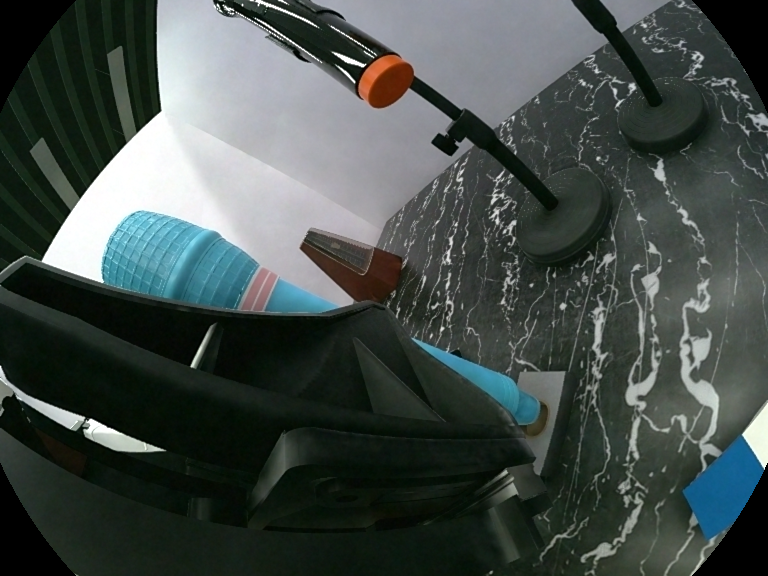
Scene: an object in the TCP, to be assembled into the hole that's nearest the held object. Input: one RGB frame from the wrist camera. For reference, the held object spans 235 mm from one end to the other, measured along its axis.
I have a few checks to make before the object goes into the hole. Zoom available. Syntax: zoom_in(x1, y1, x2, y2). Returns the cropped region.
zoom_in(490, 350, 600, 460)
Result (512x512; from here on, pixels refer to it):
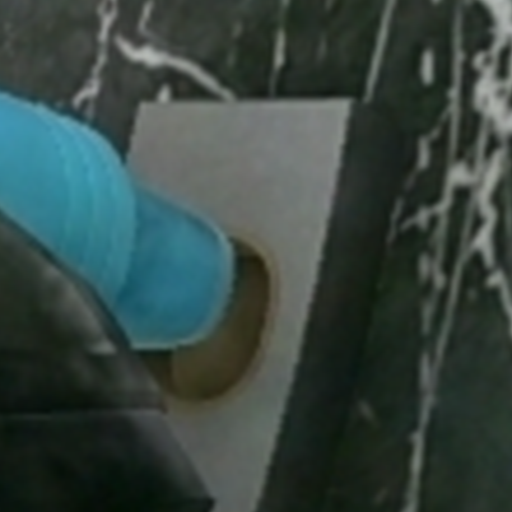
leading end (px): (193, 286)
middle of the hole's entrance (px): (192, 316)
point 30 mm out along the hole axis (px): (78, 277)
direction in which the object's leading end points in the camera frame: [0.85, 0.41, 0.32]
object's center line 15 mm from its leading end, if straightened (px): (136, 264)
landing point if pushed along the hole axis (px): (233, 300)
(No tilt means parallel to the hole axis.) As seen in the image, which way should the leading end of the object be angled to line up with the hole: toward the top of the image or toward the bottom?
bottom
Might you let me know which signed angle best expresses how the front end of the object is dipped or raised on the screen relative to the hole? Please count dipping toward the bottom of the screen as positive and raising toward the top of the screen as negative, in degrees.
-3°
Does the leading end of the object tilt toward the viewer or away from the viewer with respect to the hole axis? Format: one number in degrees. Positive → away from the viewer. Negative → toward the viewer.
-1
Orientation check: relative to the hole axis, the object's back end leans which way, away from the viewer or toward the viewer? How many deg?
away, 1°
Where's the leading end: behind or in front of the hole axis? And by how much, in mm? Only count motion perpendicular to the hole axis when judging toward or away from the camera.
in front, 6.0 mm
